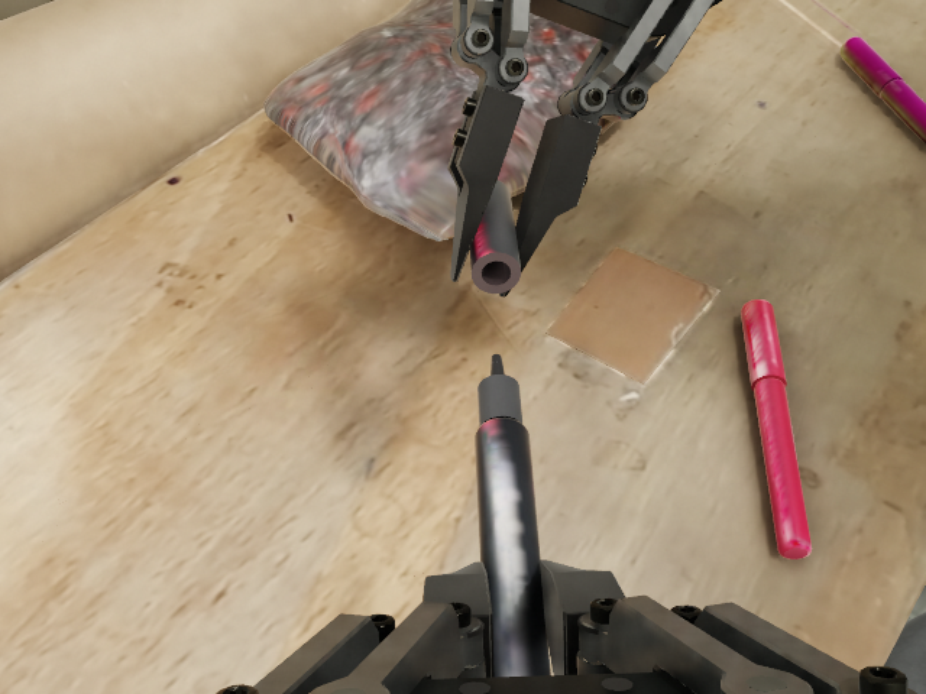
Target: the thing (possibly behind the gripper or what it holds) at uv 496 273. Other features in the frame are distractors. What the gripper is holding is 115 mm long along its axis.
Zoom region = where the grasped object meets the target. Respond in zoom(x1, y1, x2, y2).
zoom(350, 190, 610, 450)
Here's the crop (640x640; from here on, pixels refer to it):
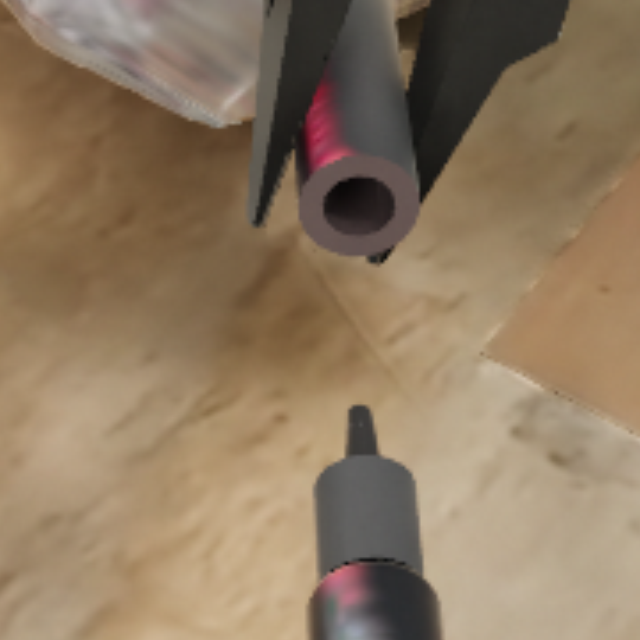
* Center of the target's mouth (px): [359, 206]
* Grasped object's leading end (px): [359, 411]
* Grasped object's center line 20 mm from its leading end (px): [368, 541]
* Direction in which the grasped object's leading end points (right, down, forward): [-0.02, -0.71, 0.71]
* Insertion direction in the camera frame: [-0.03, -0.62, 0.78]
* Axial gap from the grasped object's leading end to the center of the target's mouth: 31.8 mm
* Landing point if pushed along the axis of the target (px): [344, 254]
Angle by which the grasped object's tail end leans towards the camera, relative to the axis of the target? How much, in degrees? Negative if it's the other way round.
-7
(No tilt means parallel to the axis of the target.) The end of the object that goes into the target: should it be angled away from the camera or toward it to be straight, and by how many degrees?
Away from the camera, 7°
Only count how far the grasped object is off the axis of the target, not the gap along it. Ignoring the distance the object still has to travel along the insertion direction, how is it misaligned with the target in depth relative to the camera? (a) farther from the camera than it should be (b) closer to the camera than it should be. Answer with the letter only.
a
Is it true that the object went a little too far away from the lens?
Yes
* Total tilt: 7 degrees
